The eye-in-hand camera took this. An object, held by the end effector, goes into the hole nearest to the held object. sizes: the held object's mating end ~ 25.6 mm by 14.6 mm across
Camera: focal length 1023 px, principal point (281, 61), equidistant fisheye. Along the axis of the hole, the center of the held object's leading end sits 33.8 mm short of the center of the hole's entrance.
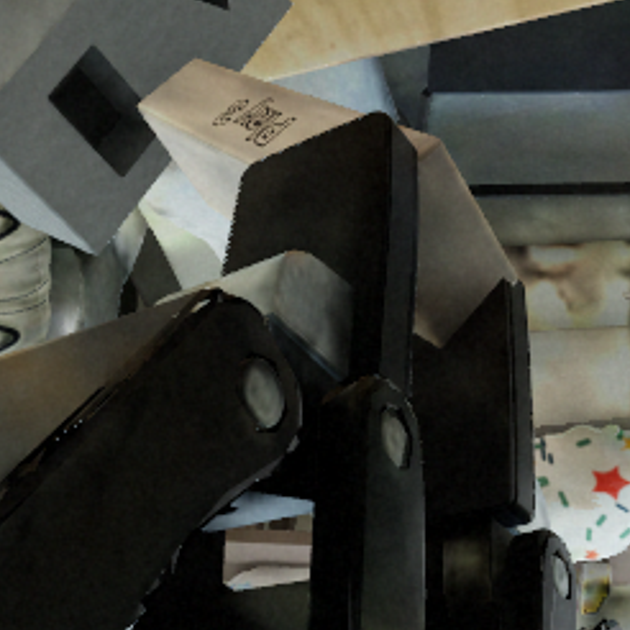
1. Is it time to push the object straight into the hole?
Not yet. Tilt the object's rear end 6 degrees up in the image and 13 degrees farther from the camera, pivoting on its leading end. Turn it 7 degrees counterclockwise, as seen from its rear end. Then push it straight in.

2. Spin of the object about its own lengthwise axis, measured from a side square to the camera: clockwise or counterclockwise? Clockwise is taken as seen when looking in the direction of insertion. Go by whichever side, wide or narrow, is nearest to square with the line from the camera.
Clockwise

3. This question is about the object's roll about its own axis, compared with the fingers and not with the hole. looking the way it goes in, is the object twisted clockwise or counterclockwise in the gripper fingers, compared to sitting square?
clockwise

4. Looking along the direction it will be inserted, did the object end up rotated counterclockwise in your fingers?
No
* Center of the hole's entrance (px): (107, 112)
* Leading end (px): (202, 133)
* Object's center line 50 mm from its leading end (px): (338, 199)
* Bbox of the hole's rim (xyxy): [46, 42, 164, 179]
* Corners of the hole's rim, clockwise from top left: (93, 42), (164, 125), (122, 179), (46, 97)
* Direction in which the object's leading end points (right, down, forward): [-0.46, -0.13, 0.88]
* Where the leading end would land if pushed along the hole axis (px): (107, 112)
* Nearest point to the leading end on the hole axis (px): (202, 133)
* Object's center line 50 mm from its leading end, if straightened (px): (401, 175)
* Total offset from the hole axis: 0.2 mm
